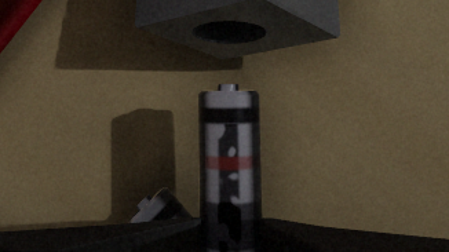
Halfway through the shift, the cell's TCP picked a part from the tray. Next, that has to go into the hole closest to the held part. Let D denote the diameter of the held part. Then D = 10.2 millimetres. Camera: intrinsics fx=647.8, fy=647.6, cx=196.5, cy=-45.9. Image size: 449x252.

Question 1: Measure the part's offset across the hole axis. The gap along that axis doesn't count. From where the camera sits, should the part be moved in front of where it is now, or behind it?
in front

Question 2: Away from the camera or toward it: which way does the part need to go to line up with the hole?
toward

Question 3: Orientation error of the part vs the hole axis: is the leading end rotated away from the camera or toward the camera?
Toward

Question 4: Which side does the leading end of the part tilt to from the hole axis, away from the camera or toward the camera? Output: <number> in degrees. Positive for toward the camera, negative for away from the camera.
15.2

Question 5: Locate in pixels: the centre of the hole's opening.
(229, 32)

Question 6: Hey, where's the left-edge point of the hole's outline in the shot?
(191, 32)

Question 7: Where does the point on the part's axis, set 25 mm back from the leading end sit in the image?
(231, 242)

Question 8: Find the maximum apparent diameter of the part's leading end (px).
61 px

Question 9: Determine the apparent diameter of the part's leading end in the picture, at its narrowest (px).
2 px

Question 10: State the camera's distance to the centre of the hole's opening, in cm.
10.9 cm

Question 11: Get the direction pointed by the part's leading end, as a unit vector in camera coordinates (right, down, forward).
[-0.01, -0.99, 0.16]

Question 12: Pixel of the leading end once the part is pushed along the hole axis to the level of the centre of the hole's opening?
(228, 38)

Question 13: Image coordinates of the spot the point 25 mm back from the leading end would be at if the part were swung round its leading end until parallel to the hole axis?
(228, 248)
